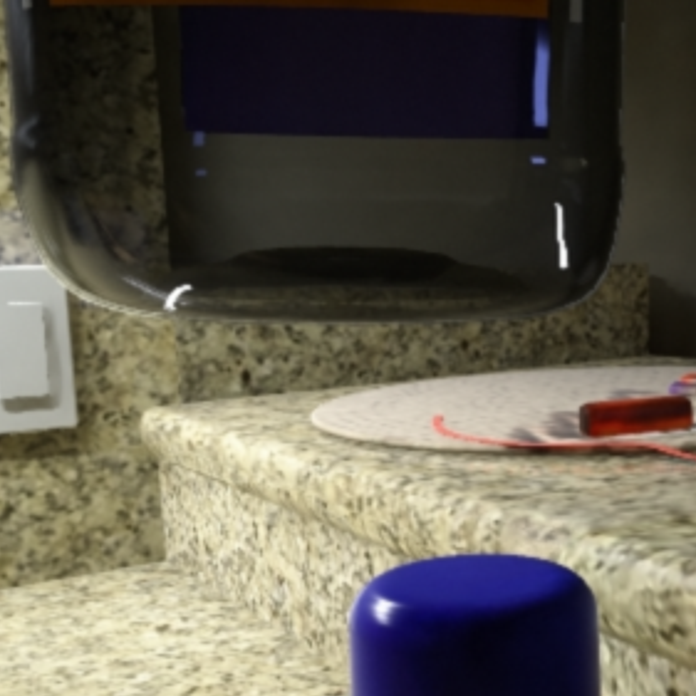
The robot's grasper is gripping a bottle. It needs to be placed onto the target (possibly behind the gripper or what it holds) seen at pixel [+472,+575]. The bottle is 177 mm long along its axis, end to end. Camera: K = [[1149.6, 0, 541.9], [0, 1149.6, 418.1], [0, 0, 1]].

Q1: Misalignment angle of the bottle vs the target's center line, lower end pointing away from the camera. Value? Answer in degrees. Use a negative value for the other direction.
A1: 2.7
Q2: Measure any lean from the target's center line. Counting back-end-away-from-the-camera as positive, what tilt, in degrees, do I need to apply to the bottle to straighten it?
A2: 2.7 degrees
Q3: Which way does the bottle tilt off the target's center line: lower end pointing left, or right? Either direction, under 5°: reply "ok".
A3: ok
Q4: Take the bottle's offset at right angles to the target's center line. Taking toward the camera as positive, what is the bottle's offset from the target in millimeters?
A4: 5.7 mm
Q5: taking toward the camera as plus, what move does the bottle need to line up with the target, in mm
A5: -5.7 mm
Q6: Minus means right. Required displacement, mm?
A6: -13.4 mm
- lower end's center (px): (345, 304)
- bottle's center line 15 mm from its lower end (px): (343, 168)
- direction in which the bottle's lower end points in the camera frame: [-0.02, 0.98, 0.18]
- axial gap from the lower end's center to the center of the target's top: 33.9 mm
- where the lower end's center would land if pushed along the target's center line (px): (360, 595)
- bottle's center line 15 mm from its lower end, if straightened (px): (338, 168)
